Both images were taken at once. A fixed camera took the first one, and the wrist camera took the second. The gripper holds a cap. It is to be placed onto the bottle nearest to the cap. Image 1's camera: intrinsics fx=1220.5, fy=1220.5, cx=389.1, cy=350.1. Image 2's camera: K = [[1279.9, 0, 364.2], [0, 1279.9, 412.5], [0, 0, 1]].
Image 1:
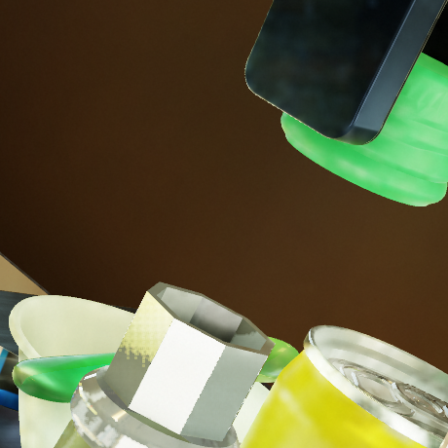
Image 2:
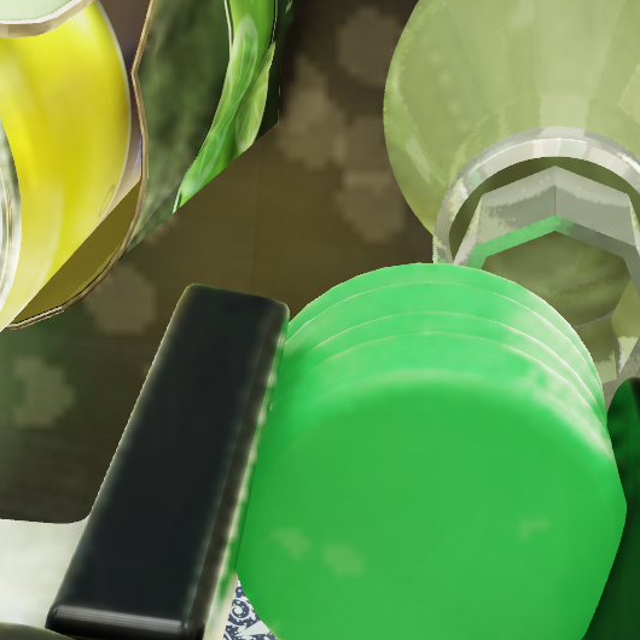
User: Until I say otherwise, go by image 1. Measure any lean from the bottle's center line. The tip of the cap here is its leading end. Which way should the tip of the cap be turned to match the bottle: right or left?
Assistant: Left
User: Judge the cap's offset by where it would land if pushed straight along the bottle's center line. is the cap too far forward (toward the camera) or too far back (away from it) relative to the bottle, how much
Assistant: too far back, 6.4 mm
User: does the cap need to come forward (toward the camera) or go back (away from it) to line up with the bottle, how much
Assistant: forward, 6.4 mm
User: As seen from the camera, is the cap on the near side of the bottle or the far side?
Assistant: far
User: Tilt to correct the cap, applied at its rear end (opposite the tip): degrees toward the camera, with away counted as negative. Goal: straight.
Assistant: -4°
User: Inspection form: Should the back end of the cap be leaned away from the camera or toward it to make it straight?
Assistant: The back end should be leaned 4° away from the camera.
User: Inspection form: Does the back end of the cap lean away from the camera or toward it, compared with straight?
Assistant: The back end leans 4° toward the camera.
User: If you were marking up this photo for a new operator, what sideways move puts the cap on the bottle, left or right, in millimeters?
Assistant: Left, 8.4 mm
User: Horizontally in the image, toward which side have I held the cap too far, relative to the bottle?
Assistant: The right.
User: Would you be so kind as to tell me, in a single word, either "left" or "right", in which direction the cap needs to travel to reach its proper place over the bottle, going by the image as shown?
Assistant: left
